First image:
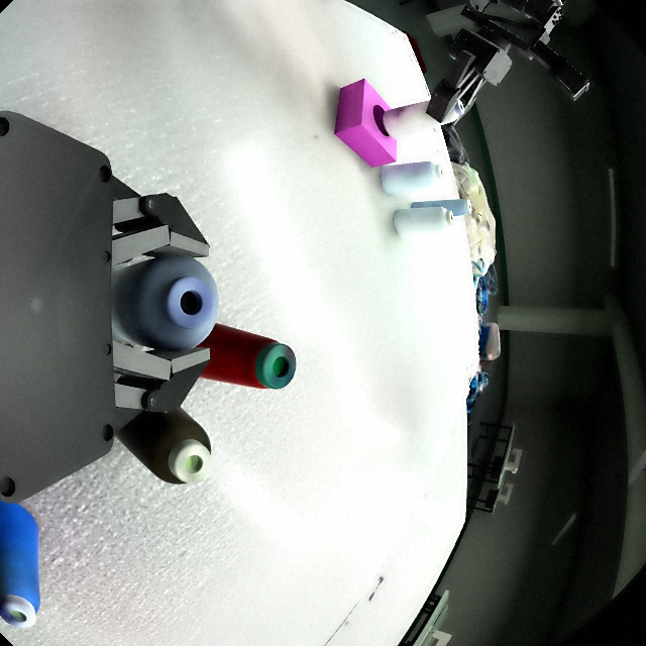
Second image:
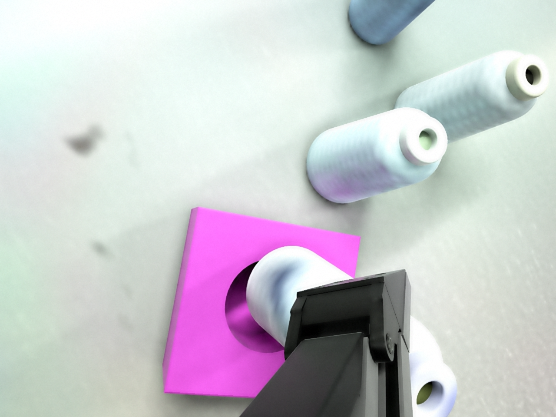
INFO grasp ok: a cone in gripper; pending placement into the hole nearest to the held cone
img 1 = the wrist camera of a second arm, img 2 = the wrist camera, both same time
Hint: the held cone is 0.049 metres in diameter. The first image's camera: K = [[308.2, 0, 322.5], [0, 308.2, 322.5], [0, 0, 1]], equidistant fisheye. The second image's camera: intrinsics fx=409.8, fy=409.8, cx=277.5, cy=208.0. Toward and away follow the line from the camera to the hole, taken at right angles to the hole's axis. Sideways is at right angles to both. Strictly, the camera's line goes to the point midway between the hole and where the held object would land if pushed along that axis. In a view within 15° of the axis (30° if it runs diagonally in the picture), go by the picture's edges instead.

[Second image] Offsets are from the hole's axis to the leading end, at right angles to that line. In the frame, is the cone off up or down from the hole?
up
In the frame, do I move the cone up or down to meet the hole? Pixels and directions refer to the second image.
down
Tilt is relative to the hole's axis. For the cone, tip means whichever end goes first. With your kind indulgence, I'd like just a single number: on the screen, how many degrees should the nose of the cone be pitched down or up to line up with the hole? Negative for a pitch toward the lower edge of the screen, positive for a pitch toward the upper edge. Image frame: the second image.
-4°
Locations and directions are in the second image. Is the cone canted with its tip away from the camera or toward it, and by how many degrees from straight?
Tip toward the camera, 7°
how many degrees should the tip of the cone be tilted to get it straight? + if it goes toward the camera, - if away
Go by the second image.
-7°
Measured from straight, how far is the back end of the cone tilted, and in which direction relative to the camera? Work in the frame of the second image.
7°, away from the camera
